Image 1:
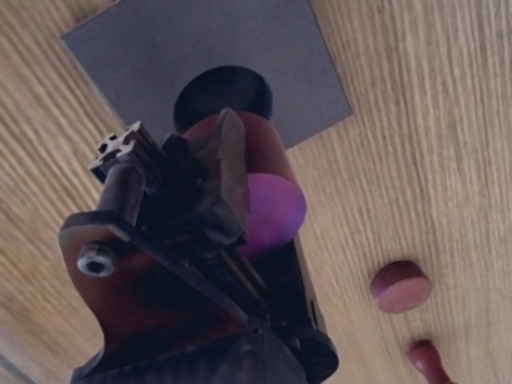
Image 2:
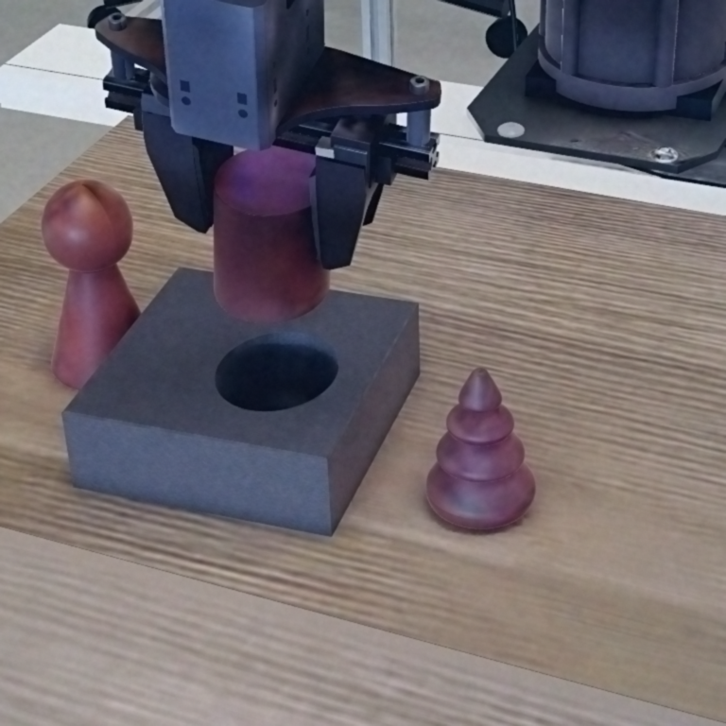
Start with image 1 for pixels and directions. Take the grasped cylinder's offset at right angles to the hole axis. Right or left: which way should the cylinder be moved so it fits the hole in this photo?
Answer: right

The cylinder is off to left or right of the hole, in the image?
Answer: Left

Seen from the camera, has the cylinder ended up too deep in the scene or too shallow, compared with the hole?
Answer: Too deep

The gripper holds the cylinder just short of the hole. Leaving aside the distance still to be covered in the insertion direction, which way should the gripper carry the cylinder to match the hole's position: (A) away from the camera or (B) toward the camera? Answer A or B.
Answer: B

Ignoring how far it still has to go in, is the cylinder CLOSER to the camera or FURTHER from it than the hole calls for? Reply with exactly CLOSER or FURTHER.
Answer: FURTHER

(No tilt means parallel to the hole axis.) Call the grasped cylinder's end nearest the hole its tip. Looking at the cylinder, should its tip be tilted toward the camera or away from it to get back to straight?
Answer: away

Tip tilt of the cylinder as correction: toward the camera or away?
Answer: As correction, the tip should be tilted 5.7° away from the camera.
